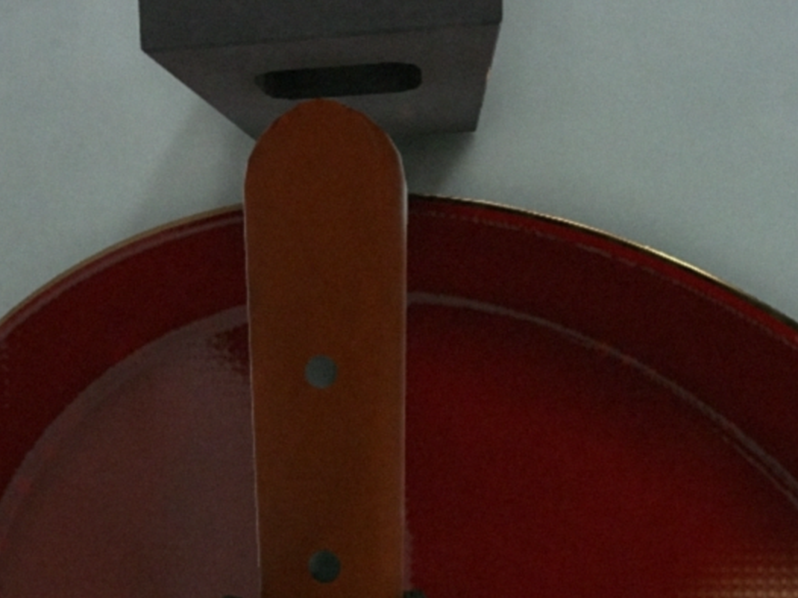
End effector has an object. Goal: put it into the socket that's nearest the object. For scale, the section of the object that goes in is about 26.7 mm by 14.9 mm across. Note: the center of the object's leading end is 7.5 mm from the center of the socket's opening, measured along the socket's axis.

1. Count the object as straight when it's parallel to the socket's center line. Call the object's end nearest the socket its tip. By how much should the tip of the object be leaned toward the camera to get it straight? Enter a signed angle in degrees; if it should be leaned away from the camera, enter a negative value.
5°
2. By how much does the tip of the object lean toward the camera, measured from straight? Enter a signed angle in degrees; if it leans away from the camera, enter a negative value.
-5°
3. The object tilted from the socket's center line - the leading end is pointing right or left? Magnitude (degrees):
0 deg
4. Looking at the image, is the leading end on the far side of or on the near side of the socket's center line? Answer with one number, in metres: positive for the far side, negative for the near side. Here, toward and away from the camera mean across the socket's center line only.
-0.008
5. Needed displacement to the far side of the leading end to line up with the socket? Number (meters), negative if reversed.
0.008
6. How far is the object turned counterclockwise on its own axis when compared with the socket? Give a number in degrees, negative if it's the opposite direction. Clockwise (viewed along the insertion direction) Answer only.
0
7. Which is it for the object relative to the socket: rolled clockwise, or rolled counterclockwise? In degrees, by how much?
0 deg
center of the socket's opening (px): x=339, y=82
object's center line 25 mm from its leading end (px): x=327, y=263
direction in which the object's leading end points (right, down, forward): [-0.02, -1.00, 0.00]
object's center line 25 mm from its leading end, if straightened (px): x=328, y=264
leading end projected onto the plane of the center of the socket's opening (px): x=323, y=68
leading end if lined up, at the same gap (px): x=340, y=125
